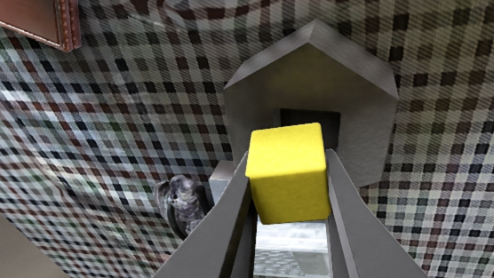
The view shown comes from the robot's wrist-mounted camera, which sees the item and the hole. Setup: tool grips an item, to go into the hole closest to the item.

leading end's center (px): (290,152)
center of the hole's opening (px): (305,138)
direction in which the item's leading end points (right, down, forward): [0.02, -0.66, 0.75]
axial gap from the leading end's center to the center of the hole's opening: 18.3 mm
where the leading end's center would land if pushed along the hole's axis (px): (297,129)
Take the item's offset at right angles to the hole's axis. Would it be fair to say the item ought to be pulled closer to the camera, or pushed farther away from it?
pushed
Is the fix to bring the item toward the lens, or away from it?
Away from the lens, 4.0 mm.
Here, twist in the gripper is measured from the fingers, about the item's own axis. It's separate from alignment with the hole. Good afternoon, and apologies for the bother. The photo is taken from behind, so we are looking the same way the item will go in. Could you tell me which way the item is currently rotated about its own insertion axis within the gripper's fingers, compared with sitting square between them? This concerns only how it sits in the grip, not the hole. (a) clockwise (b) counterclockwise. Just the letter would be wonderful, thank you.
b
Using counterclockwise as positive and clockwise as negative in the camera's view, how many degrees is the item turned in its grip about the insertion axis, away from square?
+8.0°
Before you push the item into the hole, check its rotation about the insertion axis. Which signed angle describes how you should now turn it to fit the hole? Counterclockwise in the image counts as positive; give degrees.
-7.8°
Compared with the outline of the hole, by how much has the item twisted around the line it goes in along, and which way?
Anticlockwise, 7.8°.
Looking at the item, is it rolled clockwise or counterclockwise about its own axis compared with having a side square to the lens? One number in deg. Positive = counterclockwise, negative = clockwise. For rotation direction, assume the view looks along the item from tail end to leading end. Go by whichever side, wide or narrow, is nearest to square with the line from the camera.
9.4
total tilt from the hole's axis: 9.3 degrees
